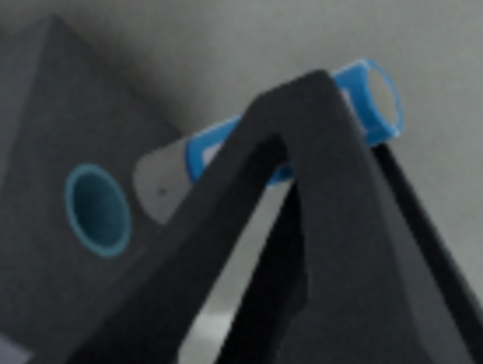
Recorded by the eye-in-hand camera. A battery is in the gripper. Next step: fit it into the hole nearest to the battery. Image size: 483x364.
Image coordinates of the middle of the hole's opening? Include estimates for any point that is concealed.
x=99, y=209
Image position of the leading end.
x=152, y=192
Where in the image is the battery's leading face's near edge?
x=132, y=200
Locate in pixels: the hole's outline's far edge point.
x=121, y=201
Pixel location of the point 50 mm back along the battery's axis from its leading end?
x=383, y=96
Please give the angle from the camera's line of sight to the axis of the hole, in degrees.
52°
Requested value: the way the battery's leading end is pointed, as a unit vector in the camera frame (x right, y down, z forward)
[-0.76, 0.42, 0.49]
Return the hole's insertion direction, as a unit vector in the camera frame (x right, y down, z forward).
[-0.77, 0.42, 0.47]
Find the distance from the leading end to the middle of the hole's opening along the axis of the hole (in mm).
6.1 mm
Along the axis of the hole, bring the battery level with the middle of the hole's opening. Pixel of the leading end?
x=128, y=201
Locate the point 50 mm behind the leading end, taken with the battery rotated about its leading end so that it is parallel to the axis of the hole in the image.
x=386, y=97
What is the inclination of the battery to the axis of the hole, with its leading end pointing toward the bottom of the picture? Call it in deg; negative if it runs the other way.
0
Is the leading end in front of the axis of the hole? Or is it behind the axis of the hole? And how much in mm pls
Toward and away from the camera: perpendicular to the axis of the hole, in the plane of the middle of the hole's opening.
Behind, 9.4 mm
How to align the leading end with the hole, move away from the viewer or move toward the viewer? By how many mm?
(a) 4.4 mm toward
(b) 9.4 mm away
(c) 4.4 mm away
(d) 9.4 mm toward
d
